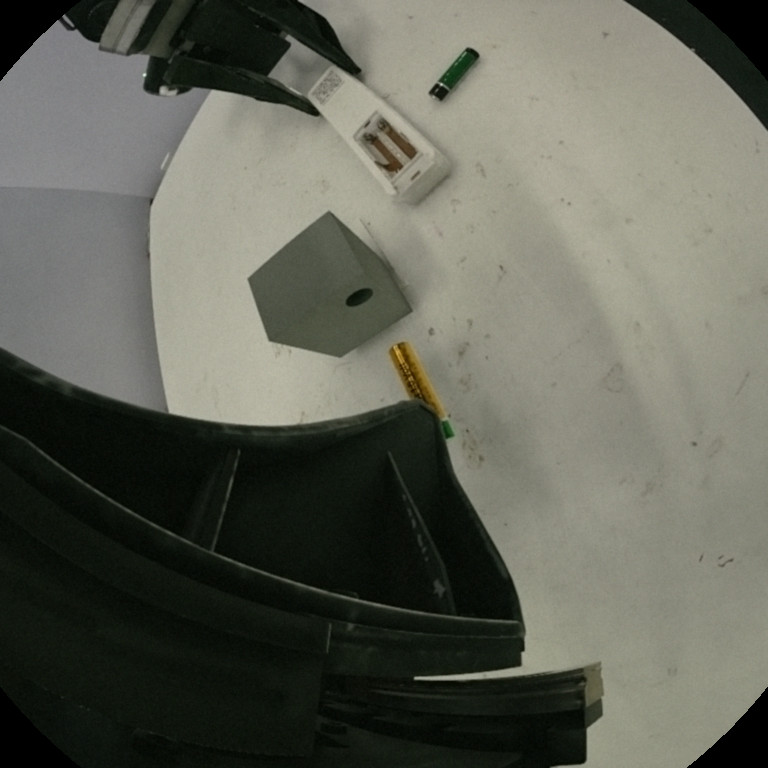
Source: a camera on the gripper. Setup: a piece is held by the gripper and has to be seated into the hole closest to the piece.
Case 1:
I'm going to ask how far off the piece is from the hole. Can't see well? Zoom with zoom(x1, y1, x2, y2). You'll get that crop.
zoom(310, 260, 500, 450)
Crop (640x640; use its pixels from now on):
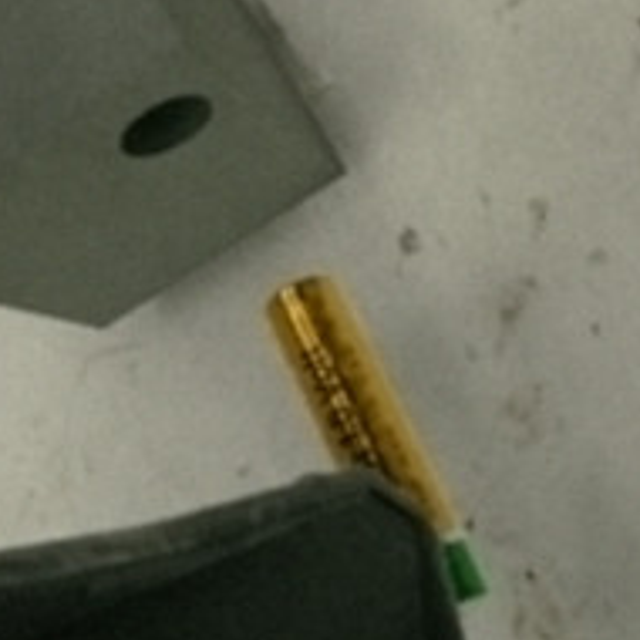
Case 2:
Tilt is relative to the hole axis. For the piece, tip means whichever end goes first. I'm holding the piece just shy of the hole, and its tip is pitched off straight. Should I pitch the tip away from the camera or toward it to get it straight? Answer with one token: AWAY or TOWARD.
TOWARD
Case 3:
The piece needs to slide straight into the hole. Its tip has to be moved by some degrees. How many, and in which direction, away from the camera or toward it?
10 degrees, toward the camera.
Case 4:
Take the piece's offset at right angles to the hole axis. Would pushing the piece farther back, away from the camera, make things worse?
Yes
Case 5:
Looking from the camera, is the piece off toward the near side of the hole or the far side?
Far side
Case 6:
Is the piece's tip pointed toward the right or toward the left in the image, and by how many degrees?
Toward the right, 2°
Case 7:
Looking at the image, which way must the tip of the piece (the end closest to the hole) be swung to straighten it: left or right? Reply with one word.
left
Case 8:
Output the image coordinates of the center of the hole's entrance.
[166, 126]
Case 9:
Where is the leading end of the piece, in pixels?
[299, 298]
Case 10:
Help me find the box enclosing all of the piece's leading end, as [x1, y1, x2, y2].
[260, 272, 337, 322]
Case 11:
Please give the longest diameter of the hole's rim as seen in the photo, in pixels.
101
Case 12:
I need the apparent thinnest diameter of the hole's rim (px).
47
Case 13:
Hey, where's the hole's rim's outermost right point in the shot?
[212, 103]
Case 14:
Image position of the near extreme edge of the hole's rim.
[154, 105]
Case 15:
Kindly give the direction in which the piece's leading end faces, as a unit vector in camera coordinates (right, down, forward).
[-0.37, -0.85, 0.38]
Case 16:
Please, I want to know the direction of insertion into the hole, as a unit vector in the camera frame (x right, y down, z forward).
[-0.43, -0.87, 0.22]
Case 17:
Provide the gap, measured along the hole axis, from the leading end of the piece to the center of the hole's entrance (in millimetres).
27.6
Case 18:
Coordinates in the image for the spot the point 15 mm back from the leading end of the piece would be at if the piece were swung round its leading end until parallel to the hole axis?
[355, 405]
